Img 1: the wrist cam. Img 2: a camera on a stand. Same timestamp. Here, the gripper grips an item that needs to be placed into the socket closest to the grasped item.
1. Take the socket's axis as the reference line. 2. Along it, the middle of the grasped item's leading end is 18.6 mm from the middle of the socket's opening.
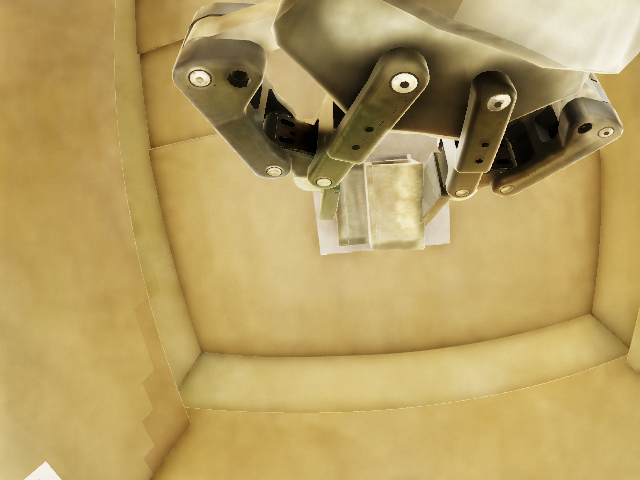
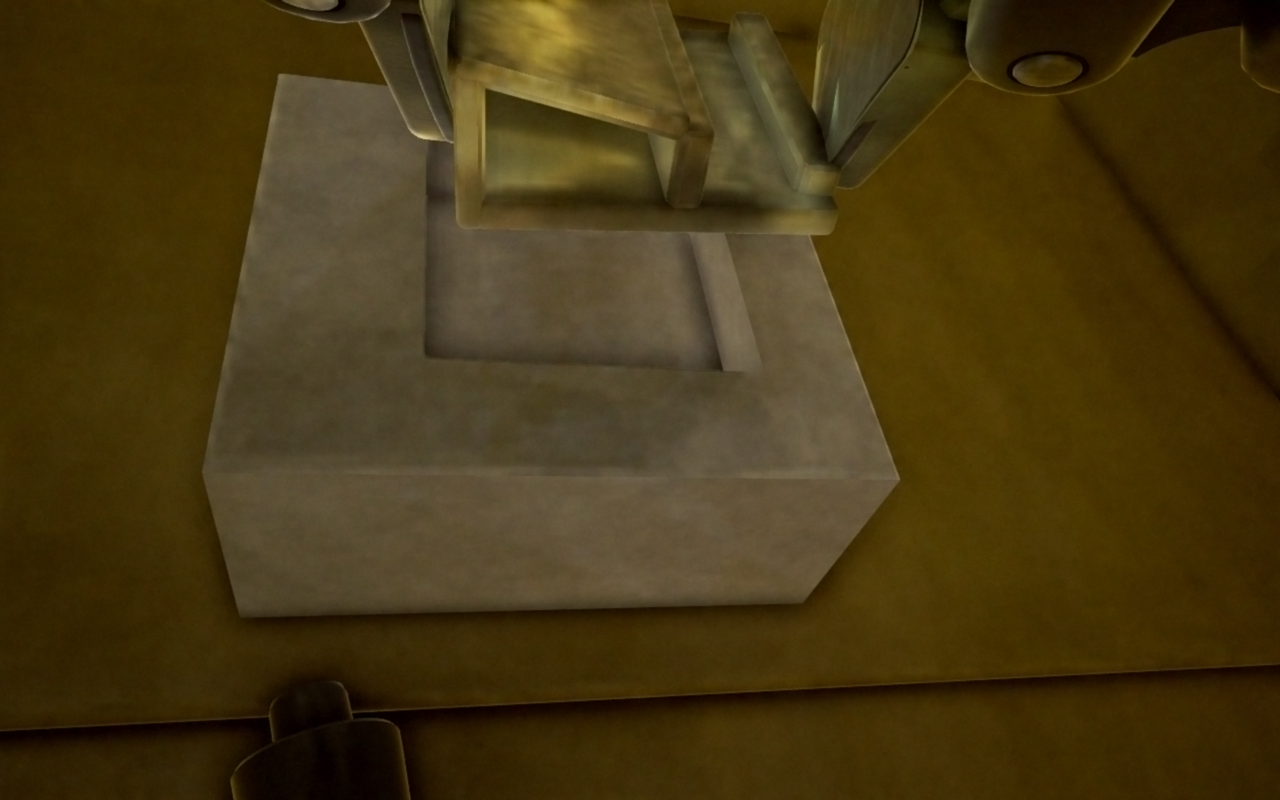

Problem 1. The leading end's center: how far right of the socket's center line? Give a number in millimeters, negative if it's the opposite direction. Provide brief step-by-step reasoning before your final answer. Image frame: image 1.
Leading end at [375, 202], socket at [376, 195]
Gap along the axis ≈ 18.6 mm
Pushed straight in, it lands at [372, 196]
Its miss has a component of 3.6 px left
Scale that way ≈ 1.72 px/mm
Offset = 3.6 / 1.72 = 2.1 mm
=> -2.1
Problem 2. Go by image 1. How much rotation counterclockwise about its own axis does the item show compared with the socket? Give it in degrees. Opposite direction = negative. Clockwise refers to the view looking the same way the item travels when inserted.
-1
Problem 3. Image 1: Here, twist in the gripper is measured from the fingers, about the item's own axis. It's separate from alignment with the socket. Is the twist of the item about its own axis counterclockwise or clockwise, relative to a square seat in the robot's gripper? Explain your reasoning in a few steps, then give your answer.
Across its leading end, its midline runs from [335, 206] to [413, 198]
Square in the fingers, that would run from [334, 199] to [413, 204]
So it's rolled about 10° counterclockwise
=> counterclockwise
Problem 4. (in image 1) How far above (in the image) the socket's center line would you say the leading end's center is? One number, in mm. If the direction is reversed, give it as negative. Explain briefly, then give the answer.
Leading end at [375, 202], socket at [376, 195]
Gap along the axis ≈ 18.6 mm
Pushed straight in, it lands at [372, 196]
Its miss has a component of 1.5 px down in the image
Scale that way ≈ 1.71 px/mm
Offset = 1.5 / 1.71 = 0.9 mm
=> -0.9
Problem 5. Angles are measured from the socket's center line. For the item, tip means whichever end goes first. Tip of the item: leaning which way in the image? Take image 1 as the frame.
Left
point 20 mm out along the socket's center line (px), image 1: [379, 201]
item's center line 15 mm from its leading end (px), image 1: [380, 209]
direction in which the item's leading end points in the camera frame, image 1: [0.00, -0.35, 0.94]
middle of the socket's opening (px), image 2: [584, 244]
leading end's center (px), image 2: [627, 131]
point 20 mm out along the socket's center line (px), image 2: [613, 122]
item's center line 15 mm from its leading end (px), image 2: [642, 12]
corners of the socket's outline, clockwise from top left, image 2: [426, 131], [704, 160], [764, 372], [423, 357]
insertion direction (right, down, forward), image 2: [-0.22, 0.62, 0.75]
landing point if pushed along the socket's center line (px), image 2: [599, 242]
